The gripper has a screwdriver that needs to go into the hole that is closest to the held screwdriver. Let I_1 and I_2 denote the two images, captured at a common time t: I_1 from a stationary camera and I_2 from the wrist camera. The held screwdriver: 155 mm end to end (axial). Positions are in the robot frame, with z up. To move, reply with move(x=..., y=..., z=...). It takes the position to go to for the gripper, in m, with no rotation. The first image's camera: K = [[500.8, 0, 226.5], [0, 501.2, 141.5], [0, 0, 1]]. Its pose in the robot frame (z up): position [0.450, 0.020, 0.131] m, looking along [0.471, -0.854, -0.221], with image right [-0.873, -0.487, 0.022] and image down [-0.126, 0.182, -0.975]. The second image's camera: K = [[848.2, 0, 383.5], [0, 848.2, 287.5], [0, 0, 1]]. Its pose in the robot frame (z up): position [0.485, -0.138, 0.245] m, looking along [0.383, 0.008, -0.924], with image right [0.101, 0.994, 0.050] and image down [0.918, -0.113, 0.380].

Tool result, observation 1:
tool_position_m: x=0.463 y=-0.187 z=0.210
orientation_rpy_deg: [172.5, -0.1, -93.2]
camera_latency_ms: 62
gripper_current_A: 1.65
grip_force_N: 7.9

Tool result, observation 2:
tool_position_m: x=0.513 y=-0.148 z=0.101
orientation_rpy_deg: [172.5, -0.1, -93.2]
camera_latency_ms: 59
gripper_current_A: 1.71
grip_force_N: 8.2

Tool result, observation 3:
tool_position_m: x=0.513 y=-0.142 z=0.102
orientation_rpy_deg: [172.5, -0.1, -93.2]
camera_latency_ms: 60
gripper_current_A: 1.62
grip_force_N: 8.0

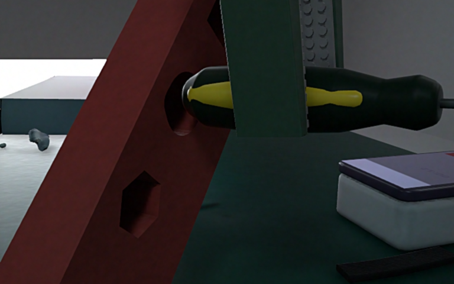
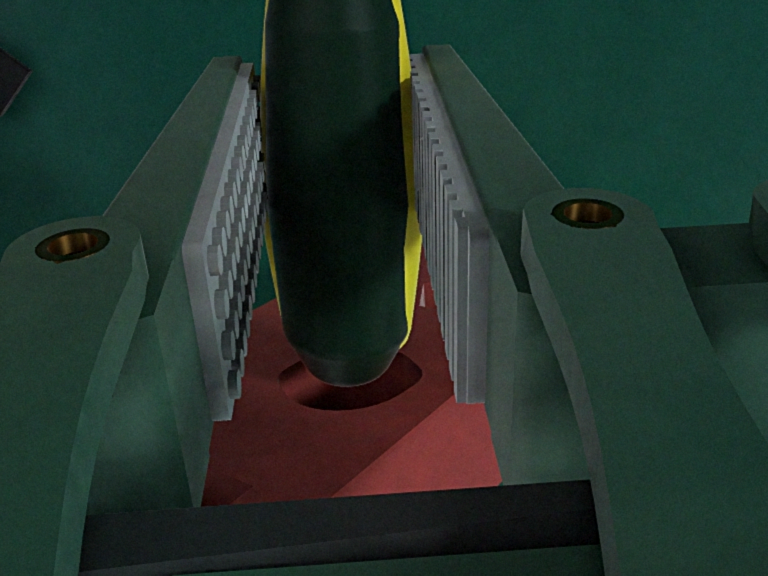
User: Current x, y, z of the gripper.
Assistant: x=0.513 y=-0.142 z=0.102
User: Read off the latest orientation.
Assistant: [172.5, -0.1, -93.2]
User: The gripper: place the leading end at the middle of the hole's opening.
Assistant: move(x=0.515, y=-0.142, z=0.099)
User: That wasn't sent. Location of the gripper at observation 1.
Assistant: x=0.463 y=-0.187 z=0.210
